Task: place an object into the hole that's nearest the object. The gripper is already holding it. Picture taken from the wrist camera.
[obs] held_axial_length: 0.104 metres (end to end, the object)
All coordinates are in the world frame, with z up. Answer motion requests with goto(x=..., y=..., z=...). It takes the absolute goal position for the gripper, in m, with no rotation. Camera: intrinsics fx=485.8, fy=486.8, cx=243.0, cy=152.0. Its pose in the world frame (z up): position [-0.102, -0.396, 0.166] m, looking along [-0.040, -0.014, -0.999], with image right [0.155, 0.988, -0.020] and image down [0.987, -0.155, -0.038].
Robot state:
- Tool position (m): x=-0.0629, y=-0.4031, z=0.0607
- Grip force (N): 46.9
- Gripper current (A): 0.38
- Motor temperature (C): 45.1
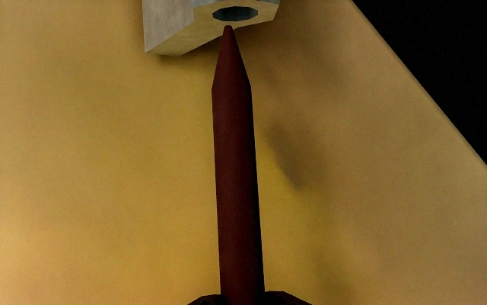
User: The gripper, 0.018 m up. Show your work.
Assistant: Now at x=-0.0629, y=-0.4031, z=0.0607
Move by x=0.0000, y=0.0000, z=0.0180
x: -0.0629 + 0.0000 = -0.0629
y: -0.4031 + 0.0000 = -0.4031
z: 0.0607 + 0.0180 = 0.0787
=> goto(x=-0.0629, y=-0.4031, z=0.0787)
